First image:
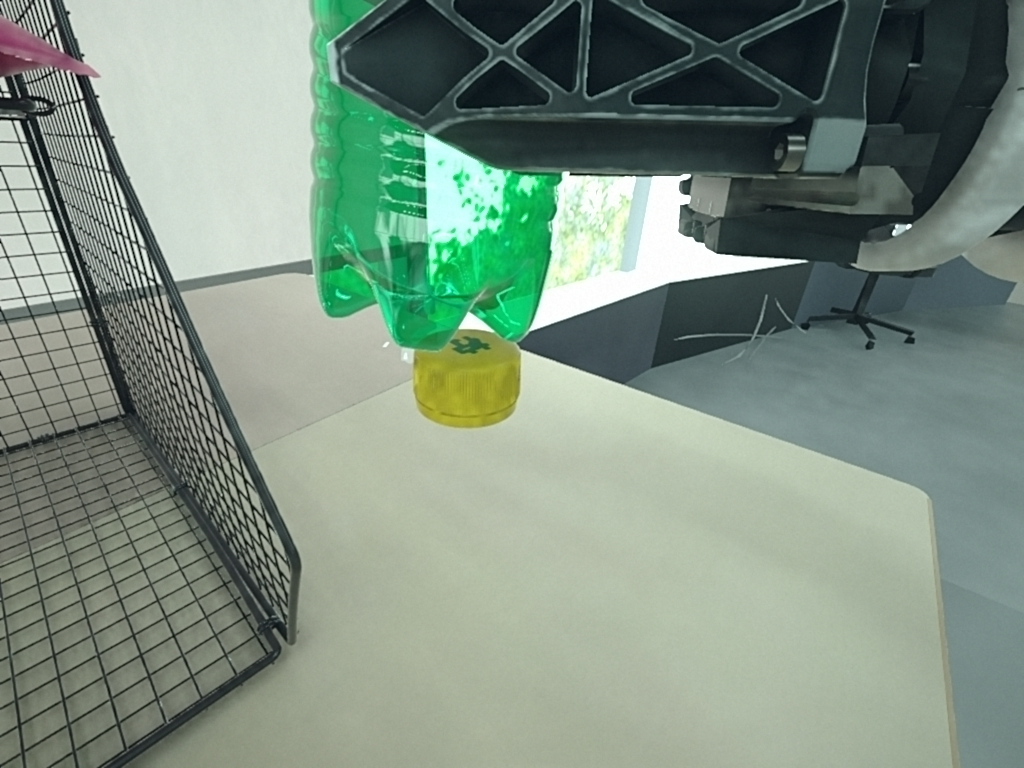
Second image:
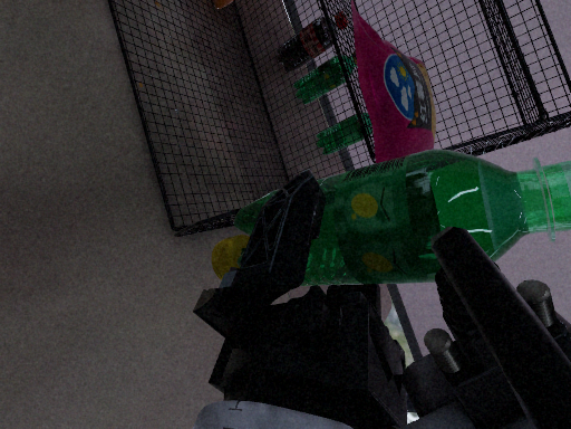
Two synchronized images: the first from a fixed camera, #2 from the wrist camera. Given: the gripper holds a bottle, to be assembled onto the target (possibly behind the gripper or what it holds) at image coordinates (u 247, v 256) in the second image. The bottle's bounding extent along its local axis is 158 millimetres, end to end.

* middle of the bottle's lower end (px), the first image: (429, 318)
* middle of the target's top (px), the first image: (468, 345)
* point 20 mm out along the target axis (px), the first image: (469, 271)
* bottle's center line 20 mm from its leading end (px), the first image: (436, 241)
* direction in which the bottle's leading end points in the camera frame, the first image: [-0.16, 0.90, 0.40]
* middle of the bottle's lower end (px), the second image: (260, 241)
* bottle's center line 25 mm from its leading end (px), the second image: (291, 236)
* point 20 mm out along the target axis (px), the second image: (271, 249)
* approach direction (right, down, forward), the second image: [-0.78, 0.28, 0.55]
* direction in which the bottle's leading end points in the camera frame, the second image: [-0.80, 0.16, 0.58]
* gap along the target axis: 6.7 mm
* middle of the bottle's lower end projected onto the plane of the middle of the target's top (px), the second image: (252, 243)
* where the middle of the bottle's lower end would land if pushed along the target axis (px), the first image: (429, 341)

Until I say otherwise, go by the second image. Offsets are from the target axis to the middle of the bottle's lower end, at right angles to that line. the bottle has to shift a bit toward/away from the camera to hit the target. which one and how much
toward, 8.2 mm

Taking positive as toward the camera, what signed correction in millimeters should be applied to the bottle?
+8.2 mm

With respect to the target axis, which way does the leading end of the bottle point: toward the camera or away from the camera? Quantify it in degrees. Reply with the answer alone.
away, 2 deg

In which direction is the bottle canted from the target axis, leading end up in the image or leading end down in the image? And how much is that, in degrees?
up, 7 deg

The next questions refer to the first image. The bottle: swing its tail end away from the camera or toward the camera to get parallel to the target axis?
toward
